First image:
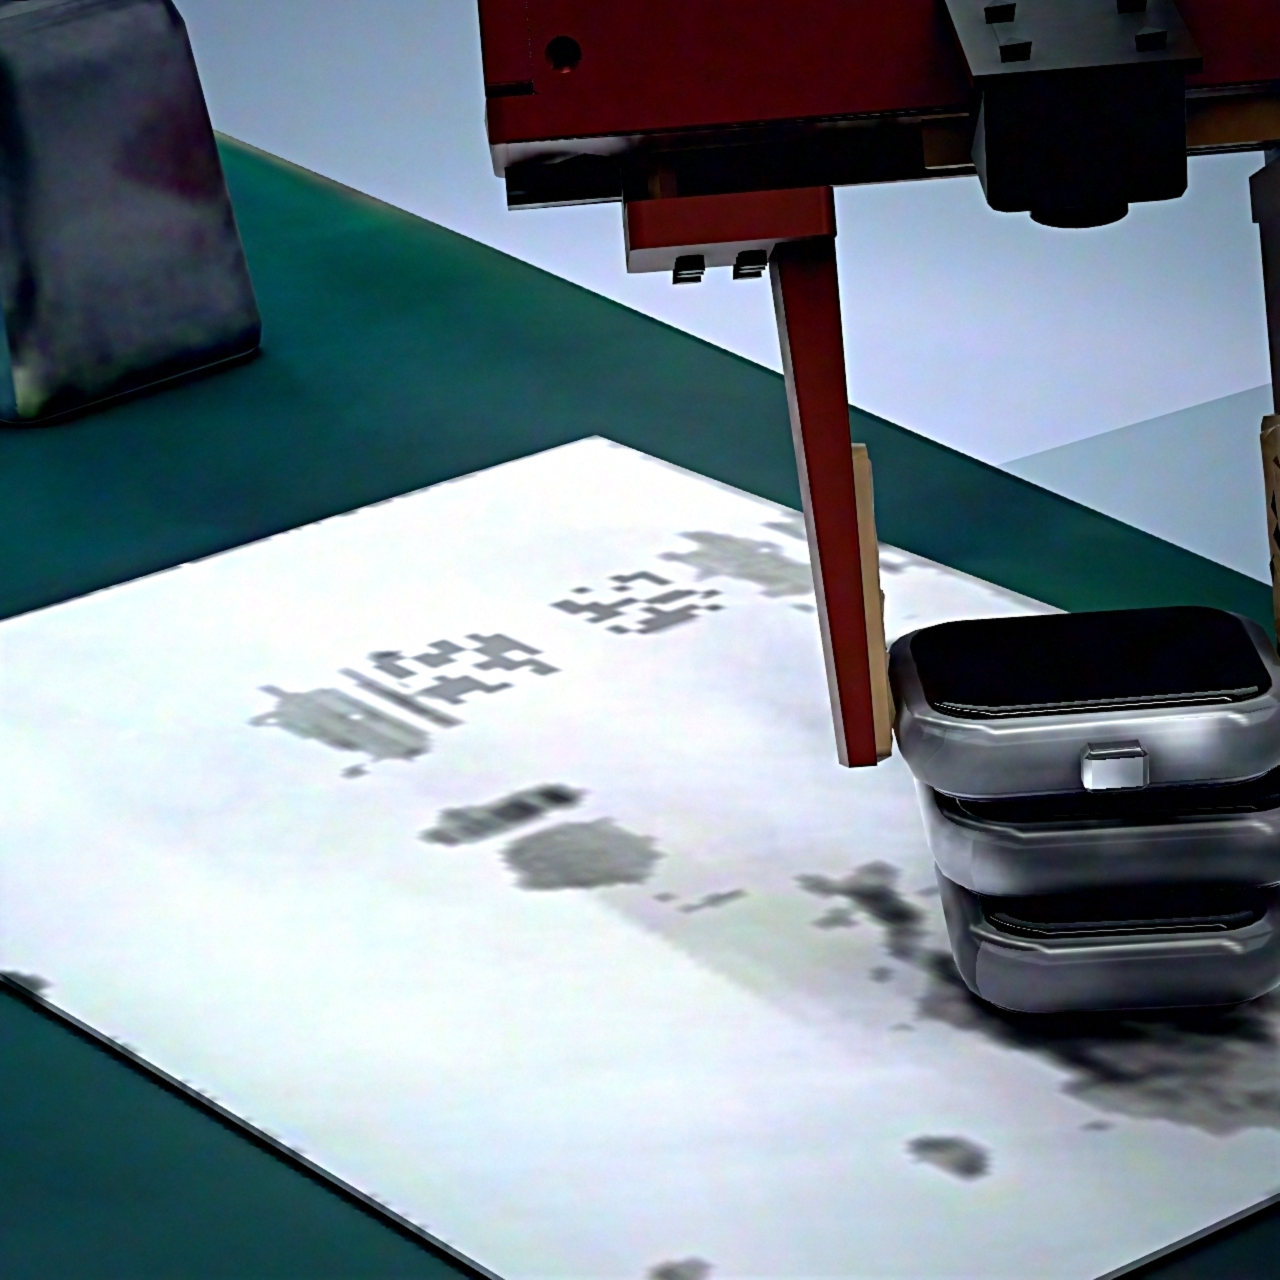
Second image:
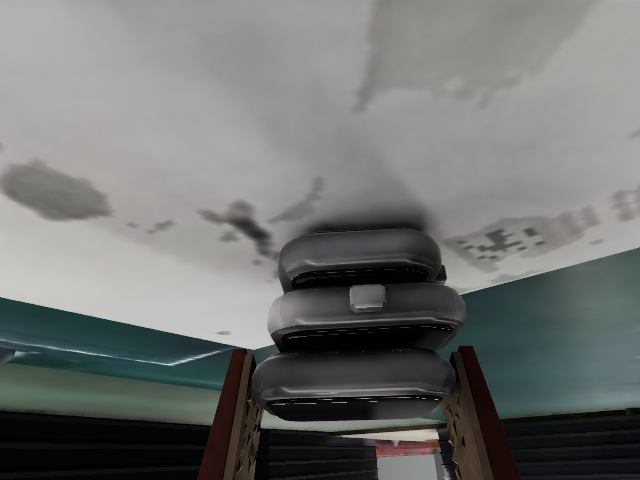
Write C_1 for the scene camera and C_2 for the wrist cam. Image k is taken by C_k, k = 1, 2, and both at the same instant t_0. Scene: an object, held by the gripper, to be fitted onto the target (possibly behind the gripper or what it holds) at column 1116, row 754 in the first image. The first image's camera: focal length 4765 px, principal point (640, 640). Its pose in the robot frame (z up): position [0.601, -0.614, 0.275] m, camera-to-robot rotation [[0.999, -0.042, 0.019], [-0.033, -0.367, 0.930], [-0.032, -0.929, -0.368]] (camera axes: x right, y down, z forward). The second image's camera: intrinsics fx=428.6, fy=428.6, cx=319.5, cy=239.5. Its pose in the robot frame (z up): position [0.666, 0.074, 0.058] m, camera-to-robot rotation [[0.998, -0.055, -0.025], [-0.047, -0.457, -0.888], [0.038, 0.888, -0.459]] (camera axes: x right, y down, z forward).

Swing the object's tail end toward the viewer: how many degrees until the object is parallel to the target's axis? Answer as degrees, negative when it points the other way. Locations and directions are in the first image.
2
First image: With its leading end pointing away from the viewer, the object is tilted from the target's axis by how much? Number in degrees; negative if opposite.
-2
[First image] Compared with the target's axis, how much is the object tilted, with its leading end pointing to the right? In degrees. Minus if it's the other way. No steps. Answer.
1
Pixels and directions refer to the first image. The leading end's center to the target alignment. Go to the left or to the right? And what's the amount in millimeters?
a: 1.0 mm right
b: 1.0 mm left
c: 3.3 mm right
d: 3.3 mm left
c
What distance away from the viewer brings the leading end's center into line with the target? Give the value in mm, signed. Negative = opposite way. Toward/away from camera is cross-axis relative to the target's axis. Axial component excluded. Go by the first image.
5.5
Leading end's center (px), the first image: (1090, 758)
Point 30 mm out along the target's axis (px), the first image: (1117, 538)
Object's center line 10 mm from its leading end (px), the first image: (1088, 685)
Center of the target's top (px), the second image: (365, 348)
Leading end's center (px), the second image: (350, 359)
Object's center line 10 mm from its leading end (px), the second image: (352, 396)
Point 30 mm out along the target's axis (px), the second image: (375, 472)
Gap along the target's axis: 1.8 mm
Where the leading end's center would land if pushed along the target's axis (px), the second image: (350, 353)
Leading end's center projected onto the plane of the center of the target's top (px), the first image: (1090, 770)
